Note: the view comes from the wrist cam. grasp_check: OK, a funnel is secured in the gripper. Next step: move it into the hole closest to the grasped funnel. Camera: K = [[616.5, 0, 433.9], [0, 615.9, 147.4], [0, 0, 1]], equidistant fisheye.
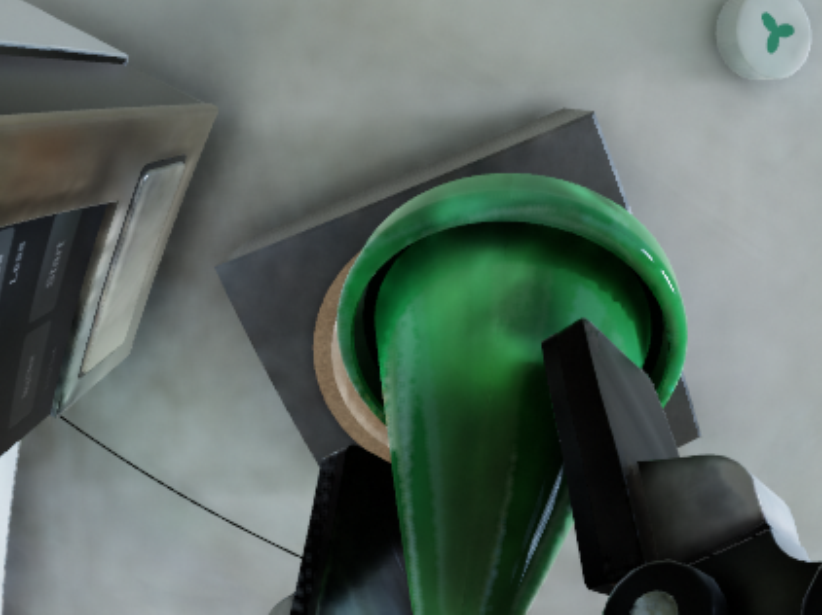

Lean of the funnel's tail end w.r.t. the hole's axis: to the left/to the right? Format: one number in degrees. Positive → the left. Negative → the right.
+13
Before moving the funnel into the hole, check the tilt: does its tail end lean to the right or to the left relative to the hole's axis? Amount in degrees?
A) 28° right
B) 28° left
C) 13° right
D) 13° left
D
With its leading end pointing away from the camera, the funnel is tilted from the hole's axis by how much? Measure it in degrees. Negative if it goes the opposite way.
-13
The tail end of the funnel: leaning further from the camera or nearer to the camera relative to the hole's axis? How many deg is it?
13° further
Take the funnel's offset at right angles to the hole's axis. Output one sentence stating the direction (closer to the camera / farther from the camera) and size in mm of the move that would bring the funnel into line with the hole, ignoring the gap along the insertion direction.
Move it 21.0 mm farther from the camera.
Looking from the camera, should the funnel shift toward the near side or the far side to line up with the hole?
Far side
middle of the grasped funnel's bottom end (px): (512, 328)
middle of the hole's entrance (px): (461, 359)
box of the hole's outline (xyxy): [332, 233, 590, 465]
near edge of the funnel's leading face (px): (477, 174)
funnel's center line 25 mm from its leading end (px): (500, 411)
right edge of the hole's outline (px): (589, 333)
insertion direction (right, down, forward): [0.00, -0.09, 1.00]
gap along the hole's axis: 35.3 mm
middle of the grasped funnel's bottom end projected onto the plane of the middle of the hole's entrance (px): (496, 279)
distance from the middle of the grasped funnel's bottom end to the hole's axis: 24.6 mm
